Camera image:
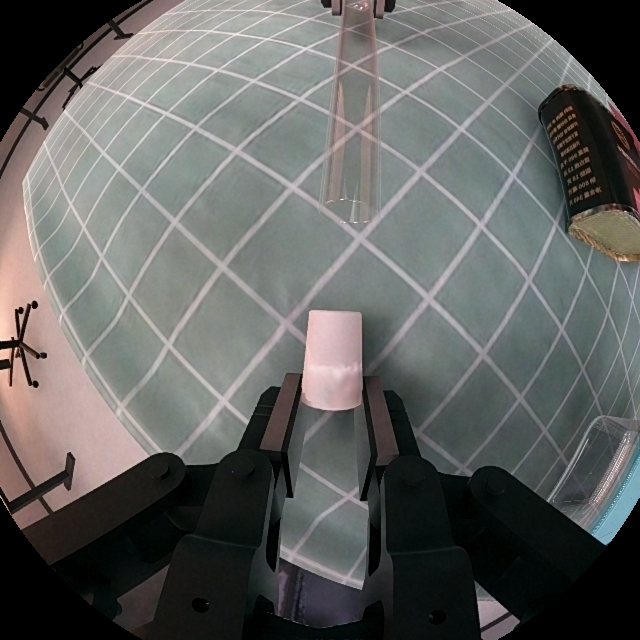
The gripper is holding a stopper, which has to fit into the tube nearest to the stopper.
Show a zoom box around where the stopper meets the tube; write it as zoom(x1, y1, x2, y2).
zoom(130, 130, 480, 480)
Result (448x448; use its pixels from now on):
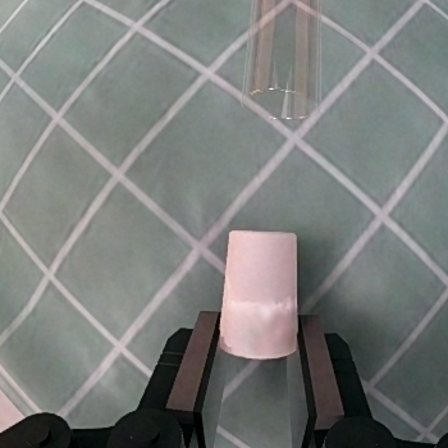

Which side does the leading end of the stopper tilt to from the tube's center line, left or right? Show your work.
Leading end at (263, 231)
20 mm back along its center line: (259, 314)
If it were straight, that would be at (255, 313)
The difference has a component of 4.3 px right
At about 4.11 px/mm, that's 4.3 / 4.11 = 1.0 mm
Its tail end leans asin(1.0 / 20) = 3° that way, so its leading end points left
=> left

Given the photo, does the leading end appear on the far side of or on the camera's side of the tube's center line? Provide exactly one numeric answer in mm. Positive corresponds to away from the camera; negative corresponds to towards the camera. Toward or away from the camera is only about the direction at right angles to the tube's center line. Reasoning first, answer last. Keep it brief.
Leading end at (263, 231), tube at (280, 107)
Gap along the axis ≈ 31.3 mm
Pushed straight in, it lands at (273, 107)
Its miss has a component of 0.5 px away from the camera
Scale that way ≈ 1.49 px/mm
Offset = 0.5 / 1.49 = 0.3 mm
=> 0.3

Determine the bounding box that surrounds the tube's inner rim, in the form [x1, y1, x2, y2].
[244, 92, 316, 120]

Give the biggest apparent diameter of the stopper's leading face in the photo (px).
67 px

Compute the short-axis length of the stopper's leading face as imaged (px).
1 px

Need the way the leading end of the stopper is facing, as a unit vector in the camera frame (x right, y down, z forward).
[0.04, -1.00, -0.02]
